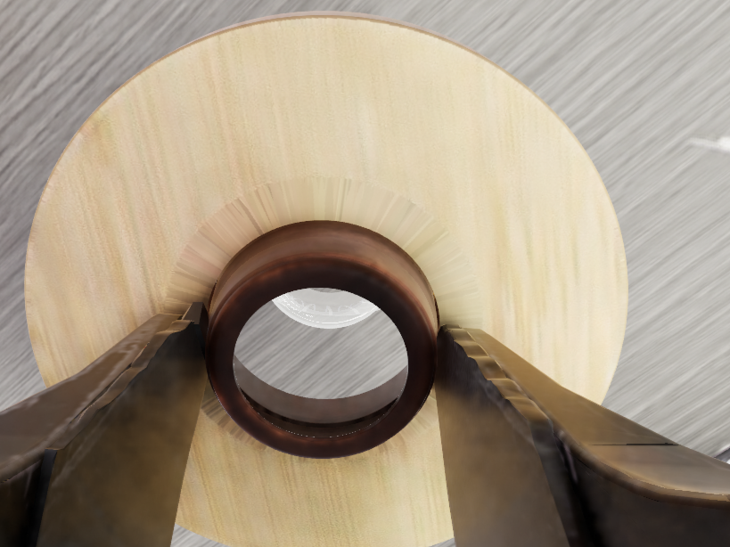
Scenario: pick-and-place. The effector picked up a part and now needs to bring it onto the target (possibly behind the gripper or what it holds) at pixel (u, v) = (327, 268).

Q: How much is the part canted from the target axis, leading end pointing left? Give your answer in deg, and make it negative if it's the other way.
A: 1
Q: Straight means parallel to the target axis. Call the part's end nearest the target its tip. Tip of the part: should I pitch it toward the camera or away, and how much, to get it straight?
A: Away, 2°
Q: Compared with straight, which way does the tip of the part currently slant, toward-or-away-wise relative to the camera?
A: Toward the camera
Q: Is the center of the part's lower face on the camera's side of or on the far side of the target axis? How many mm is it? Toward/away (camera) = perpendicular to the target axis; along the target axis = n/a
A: 0.2 mm to the camera's side
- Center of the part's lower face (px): [323, 305]
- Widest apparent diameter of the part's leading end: 564 px
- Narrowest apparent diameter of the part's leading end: 512 px
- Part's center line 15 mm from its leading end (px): [322, 337]
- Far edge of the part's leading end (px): [299, 525]
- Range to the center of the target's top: 18.6 cm
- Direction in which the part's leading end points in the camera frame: [0.03, -0.39, 0.92]
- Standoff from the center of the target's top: 23.3 mm
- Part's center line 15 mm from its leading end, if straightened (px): [320, 335]
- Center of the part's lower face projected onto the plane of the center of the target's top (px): [328, 267]
